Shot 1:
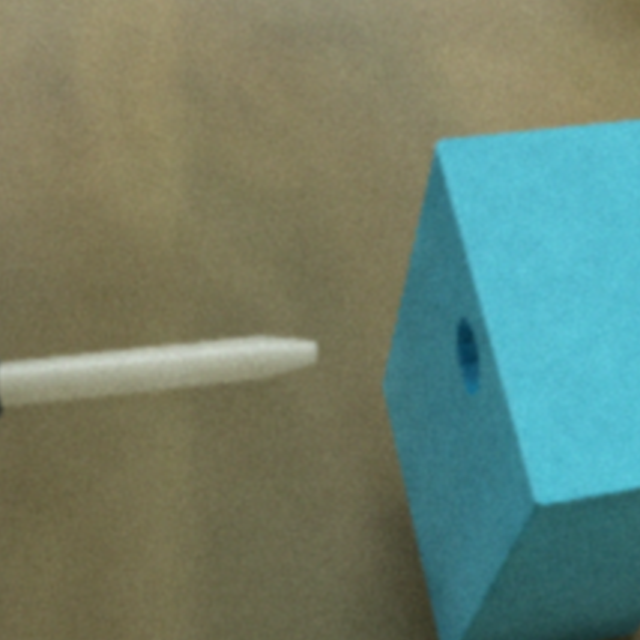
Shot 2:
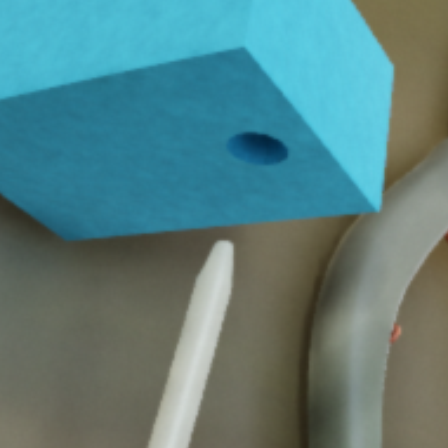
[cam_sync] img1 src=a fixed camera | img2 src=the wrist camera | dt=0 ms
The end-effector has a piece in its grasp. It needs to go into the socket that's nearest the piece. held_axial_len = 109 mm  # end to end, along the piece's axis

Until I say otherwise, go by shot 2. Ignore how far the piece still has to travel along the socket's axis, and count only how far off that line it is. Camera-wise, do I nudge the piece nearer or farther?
farther
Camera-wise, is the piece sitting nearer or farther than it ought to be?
nearer
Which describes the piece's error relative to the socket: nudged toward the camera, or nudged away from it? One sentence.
It's nudged toward the camera.
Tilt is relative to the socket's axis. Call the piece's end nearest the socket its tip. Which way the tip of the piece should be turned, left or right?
It should be turned to the left.
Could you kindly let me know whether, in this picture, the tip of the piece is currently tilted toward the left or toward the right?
The tip is tilted toward the right.
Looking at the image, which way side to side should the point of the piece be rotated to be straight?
Left
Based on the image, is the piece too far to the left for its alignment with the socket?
Yes
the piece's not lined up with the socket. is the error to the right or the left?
to the left
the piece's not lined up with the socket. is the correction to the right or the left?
to the right
